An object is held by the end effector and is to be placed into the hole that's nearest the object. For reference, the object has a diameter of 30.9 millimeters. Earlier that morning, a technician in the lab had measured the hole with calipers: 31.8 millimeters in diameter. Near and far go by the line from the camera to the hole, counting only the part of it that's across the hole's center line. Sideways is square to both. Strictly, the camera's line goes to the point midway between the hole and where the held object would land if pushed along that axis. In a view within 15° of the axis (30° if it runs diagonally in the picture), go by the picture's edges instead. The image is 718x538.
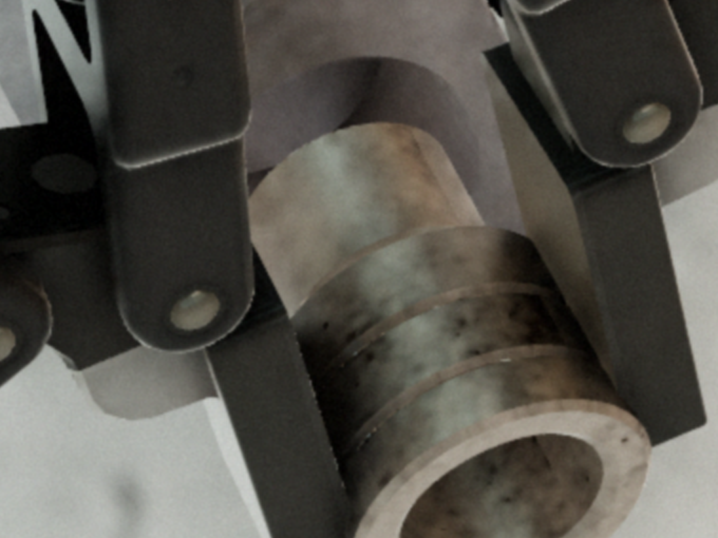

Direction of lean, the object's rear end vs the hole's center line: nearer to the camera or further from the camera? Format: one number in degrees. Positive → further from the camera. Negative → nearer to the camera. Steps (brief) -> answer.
If it were straight, the object would be seen about 42° from end-on
It's seen about 53° from end-on
Its rear end leans 53 - 42 = 11° further from the camera, so its leading end points nearer to the camera
So: 11
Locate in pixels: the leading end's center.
x=341, y=199
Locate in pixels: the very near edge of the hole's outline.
x=271, y=86
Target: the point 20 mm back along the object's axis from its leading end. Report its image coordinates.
x=416, y=343
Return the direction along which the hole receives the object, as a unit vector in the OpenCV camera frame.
[-0.33, -0.61, 0.72]
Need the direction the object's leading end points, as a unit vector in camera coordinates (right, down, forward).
[-0.34, -0.74, 0.58]
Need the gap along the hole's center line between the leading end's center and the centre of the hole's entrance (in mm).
2.6
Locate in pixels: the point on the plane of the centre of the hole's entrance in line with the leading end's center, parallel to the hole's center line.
x=332, y=185
